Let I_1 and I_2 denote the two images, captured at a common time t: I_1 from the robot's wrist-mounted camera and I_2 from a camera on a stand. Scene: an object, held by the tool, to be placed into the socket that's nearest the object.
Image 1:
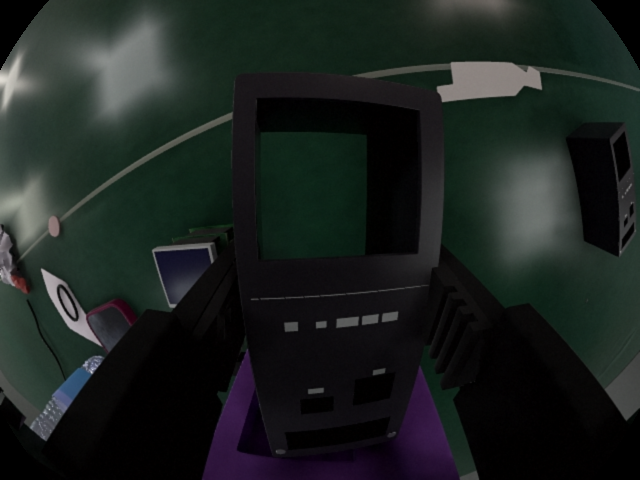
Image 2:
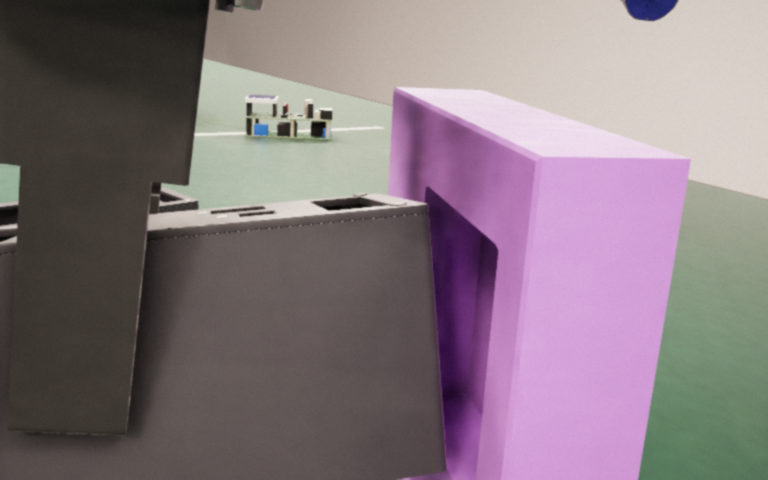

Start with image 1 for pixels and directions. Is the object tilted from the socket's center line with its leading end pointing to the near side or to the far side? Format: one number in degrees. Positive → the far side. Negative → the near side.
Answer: -5.3

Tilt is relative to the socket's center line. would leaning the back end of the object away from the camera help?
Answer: no
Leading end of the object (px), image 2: (411, 315)

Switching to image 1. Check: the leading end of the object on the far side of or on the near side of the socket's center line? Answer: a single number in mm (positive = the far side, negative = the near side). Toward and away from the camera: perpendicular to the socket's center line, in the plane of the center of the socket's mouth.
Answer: -0.8

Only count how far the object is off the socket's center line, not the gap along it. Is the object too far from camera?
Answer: No
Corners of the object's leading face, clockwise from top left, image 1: (271, 372), (360, 363), (396, 439), (273, 458)
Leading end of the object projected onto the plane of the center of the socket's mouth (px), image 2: (432, 315)
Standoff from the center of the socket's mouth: 4.1 mm
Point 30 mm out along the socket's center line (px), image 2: (272, 341)

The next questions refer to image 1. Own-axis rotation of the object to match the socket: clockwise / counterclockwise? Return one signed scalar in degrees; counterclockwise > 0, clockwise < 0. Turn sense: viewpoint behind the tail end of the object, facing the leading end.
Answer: -10.9

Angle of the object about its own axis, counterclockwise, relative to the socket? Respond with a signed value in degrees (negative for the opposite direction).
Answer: 10.9

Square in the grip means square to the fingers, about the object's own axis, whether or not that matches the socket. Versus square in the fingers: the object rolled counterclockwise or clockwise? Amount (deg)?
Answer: Counterclockwise, 10.0°

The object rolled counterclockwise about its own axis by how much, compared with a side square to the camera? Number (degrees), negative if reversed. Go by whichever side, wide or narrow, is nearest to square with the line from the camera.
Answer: 10.4
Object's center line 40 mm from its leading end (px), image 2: (187, 343)
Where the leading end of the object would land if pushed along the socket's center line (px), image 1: (325, 410)
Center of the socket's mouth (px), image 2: (446, 335)
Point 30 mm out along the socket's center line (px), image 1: (297, 356)
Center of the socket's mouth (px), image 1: (301, 409)
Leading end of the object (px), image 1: (325, 405)
